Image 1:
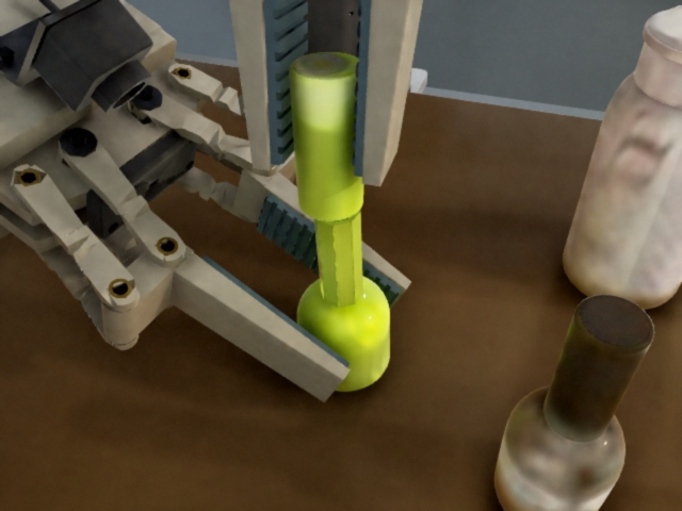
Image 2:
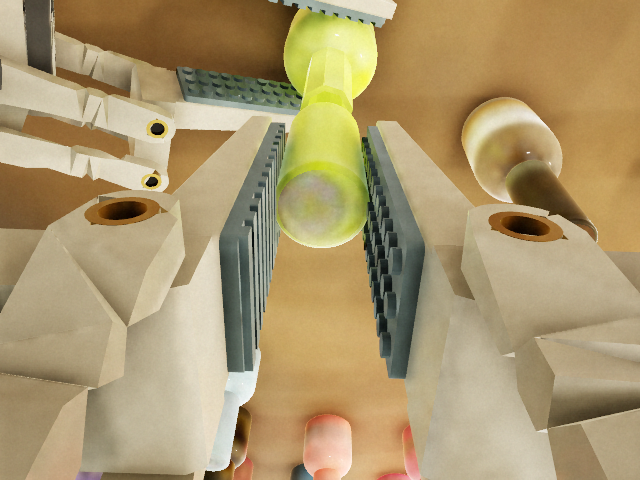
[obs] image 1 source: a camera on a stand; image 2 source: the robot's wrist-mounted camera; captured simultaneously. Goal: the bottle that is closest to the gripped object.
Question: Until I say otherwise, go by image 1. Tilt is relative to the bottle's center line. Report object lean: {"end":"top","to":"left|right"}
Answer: {"end":"top","to":"right"}
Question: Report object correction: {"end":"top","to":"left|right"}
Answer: {"end":"top","to":"left"}
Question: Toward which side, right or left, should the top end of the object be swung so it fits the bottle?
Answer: left
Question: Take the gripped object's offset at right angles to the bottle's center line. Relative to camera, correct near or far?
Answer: Far
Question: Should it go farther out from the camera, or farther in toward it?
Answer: Farther out from the camera, 3.8 mm.
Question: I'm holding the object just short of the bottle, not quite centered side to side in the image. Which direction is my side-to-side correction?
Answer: Rightward.
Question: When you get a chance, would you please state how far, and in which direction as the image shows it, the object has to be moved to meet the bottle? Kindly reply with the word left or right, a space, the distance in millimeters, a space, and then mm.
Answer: right 1.4 mm
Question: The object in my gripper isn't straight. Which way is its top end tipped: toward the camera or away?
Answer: Away from the camera.
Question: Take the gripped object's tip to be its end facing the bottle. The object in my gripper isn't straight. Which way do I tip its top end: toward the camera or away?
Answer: Toward the camera.
